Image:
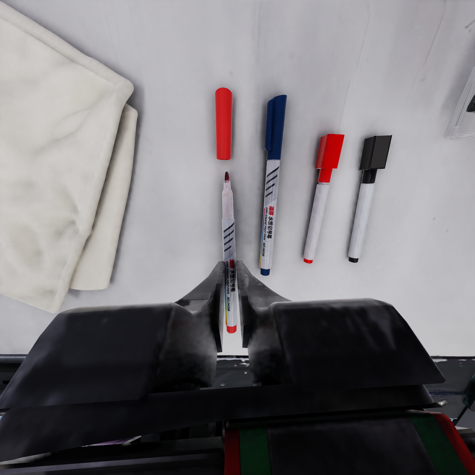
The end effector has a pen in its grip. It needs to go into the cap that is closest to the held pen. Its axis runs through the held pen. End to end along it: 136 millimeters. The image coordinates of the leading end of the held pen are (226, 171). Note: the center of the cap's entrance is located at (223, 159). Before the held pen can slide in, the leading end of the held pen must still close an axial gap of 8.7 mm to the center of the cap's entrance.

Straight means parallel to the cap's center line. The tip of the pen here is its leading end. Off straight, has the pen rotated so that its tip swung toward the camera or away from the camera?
Away from the camera

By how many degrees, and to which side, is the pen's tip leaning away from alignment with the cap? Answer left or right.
2 degrees, left

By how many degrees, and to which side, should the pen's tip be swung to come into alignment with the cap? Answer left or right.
2 degrees, right
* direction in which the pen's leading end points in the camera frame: [-0.02, -0.99, -0.17]
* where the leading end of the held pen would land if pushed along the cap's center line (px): (226, 159)
